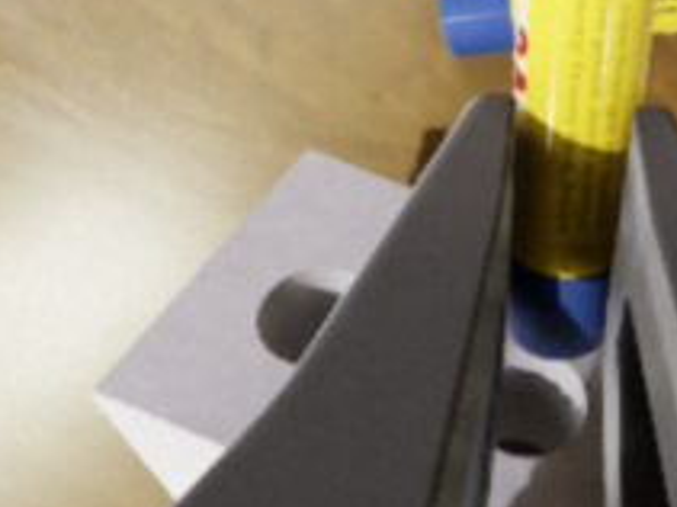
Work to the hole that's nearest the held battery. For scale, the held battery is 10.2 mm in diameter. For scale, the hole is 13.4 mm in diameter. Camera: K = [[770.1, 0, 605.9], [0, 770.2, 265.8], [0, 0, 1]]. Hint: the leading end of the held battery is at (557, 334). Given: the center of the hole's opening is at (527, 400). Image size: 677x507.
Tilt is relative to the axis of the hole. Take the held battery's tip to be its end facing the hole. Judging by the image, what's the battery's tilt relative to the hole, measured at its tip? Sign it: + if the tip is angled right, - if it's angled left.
5°
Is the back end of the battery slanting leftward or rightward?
It slants leftward.
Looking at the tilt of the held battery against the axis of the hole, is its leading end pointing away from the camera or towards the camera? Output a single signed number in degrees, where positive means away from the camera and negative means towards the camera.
-17
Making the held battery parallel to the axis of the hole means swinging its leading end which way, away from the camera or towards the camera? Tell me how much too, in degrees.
17 deg away
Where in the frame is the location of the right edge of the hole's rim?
(585, 412)
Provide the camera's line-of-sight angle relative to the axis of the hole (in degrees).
26
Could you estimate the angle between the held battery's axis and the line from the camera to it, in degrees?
48
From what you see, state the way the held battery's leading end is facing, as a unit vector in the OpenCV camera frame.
[-0.10, 0.80, 0.59]
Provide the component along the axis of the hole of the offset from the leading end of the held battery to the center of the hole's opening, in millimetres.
14.4
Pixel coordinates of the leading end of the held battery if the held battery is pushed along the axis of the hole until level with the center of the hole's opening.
(542, 399)
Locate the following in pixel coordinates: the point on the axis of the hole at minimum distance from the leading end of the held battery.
(539, 335)
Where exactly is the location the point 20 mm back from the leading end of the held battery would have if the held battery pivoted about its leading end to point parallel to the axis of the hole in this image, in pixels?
(586, 202)
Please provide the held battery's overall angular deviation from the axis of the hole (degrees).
18
